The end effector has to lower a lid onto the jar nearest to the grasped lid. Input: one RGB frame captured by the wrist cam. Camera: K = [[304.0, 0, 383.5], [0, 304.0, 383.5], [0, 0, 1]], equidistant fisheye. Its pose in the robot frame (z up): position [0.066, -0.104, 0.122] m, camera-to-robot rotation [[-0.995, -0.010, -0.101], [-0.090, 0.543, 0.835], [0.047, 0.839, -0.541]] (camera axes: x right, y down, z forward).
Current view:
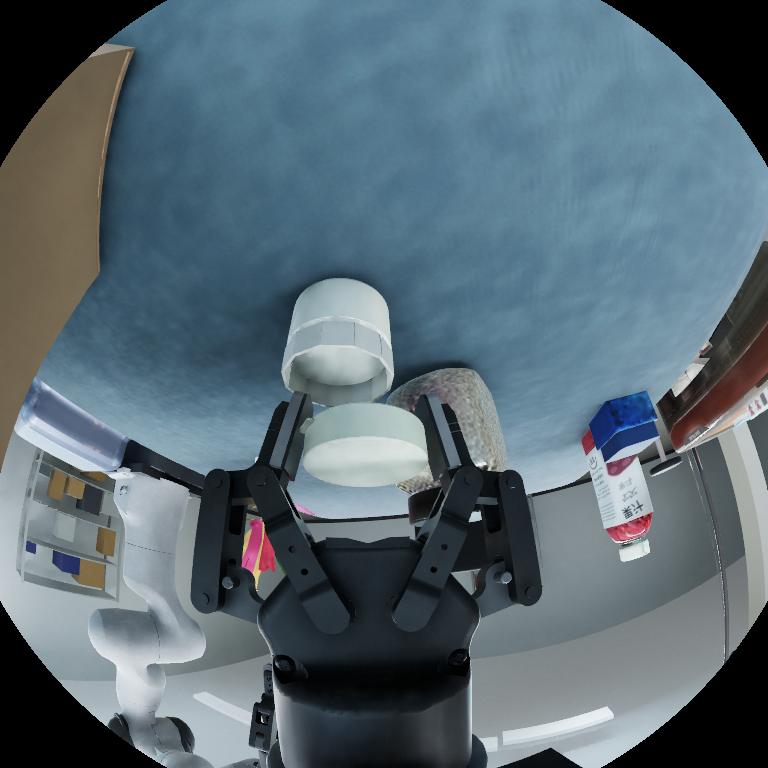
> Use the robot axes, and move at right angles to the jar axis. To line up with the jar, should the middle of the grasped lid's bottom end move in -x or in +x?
+x
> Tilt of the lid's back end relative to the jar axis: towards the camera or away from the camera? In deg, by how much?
5° towards
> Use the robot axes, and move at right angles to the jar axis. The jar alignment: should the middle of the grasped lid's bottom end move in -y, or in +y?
-y
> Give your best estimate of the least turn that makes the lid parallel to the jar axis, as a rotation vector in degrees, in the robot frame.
[-5, 0, 0]
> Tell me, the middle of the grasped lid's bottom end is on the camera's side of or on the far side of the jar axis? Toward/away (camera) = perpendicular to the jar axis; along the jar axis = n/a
Far side
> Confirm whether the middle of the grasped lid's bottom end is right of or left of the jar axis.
Right
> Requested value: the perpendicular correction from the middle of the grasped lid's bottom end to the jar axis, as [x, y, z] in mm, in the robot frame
[12.6, -10.5, 0.0]
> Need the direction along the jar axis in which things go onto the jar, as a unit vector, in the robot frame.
[0.00, 0.00, -1.00]
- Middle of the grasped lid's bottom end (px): (364, 435)
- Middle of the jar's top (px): (337, 381)
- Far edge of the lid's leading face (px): (362, 459)
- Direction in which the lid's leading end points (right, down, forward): [-0.05, -0.79, 0.61]
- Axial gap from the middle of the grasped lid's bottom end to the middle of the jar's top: 22.2 mm
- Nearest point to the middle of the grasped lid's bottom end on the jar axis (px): (335, 425)
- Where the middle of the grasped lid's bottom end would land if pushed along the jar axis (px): (364, 393)
